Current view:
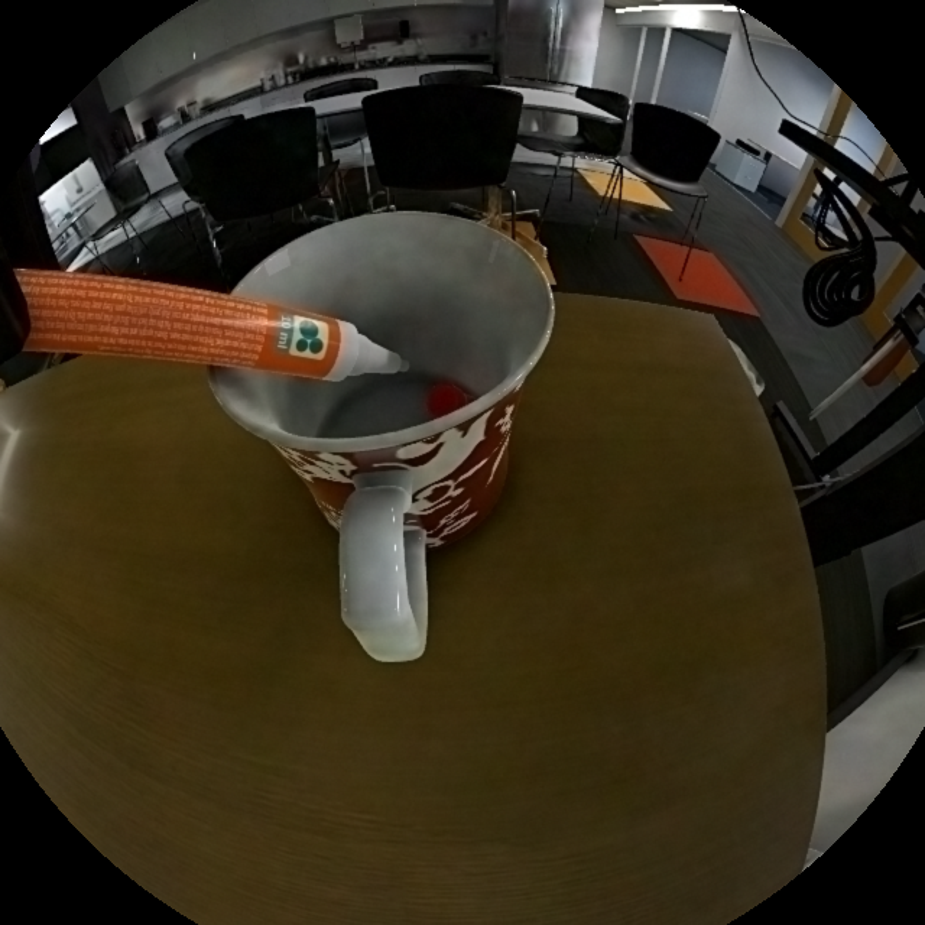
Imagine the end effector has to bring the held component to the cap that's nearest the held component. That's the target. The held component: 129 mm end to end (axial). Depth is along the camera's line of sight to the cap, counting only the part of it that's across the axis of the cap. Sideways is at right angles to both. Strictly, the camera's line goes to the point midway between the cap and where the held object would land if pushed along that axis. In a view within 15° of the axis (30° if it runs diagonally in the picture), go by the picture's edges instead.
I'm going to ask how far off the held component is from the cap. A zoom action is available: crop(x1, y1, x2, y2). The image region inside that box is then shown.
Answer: crop(300, 270, 510, 480)
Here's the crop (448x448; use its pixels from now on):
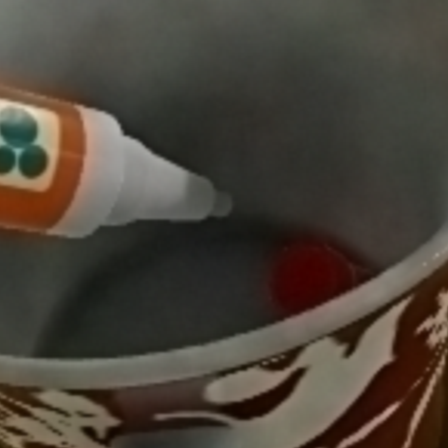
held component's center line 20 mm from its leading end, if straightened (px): x=126, y=168
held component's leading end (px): x=227, y=205

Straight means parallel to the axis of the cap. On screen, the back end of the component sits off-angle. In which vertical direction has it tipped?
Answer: Down
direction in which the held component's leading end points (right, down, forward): [0.62, -0.01, 0.78]

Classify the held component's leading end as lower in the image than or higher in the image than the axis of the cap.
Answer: higher

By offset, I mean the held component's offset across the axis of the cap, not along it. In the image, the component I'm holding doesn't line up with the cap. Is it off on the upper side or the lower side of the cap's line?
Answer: upper
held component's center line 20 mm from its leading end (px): x=117, y=180
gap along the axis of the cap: 29.6 mm
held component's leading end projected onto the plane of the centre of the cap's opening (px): x=337, y=249
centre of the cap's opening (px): x=302, y=280

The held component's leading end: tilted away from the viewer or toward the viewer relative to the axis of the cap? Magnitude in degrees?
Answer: 4 deg toward

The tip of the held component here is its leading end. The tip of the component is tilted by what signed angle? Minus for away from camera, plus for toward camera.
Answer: +4°

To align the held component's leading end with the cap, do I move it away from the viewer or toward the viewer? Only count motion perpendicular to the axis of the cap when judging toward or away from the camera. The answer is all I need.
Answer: away
